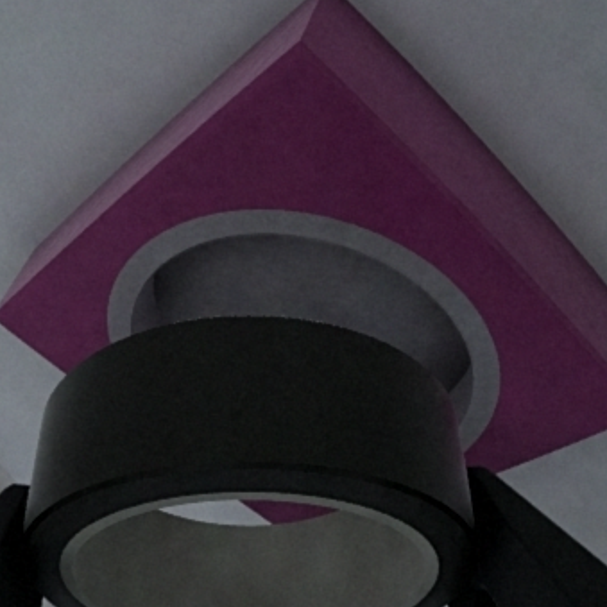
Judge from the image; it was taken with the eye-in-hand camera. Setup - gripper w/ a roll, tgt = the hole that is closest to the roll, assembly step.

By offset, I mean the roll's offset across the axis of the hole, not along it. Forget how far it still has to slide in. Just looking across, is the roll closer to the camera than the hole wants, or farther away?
closer

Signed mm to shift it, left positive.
-3 mm

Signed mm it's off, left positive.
3 mm

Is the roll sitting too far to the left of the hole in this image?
Yes

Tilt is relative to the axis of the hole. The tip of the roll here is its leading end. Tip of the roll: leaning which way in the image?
Left
